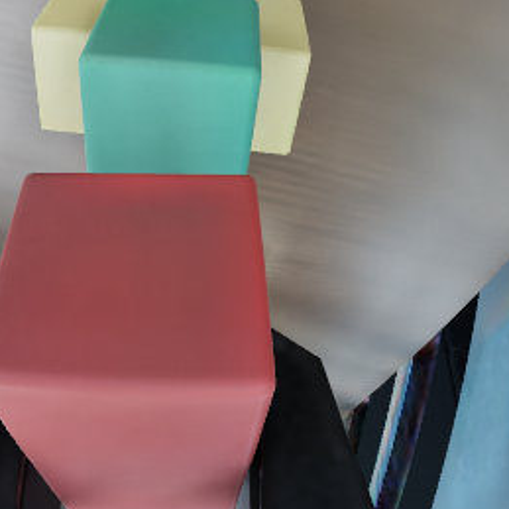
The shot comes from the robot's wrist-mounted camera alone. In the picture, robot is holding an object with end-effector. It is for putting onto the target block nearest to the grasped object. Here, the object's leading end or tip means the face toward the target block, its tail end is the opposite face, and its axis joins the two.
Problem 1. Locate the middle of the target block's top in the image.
(164, 202)
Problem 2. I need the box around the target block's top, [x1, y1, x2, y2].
[74, 57, 264, 302]
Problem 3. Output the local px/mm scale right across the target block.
5.2
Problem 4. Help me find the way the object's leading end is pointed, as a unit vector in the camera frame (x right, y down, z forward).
[0.01, -0.68, 0.73]
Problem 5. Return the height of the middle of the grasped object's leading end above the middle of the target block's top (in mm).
24.4
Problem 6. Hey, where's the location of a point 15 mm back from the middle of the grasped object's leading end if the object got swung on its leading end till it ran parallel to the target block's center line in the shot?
(136, 387)
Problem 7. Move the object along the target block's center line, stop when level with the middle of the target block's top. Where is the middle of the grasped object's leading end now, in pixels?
(166, 202)
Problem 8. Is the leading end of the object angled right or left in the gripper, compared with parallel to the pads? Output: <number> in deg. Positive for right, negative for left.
0
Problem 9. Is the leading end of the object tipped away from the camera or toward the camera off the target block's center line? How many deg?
1 deg toward
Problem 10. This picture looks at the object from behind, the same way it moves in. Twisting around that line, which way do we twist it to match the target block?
Clockwise.
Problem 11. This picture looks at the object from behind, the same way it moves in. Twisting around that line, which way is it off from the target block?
Counterclockwise.
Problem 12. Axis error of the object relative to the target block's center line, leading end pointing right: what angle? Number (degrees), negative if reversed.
-5
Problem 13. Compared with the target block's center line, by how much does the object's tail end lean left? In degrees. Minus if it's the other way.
-5
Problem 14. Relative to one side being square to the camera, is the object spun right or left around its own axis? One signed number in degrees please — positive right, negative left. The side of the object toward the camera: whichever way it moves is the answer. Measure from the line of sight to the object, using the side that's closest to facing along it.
-5
